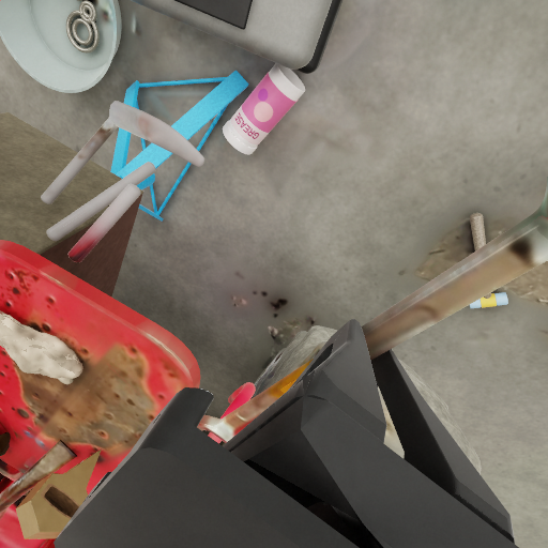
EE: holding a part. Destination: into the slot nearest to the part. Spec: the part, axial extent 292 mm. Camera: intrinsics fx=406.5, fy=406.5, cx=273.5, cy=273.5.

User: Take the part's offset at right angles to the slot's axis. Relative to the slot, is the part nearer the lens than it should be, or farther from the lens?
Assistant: Nearer

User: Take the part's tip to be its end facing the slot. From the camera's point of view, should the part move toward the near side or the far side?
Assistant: Toward the far side.

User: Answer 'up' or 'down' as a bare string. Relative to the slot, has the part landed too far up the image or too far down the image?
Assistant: down

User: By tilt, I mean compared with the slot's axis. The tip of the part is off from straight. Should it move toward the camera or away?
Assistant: toward

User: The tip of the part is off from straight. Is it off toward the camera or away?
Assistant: away
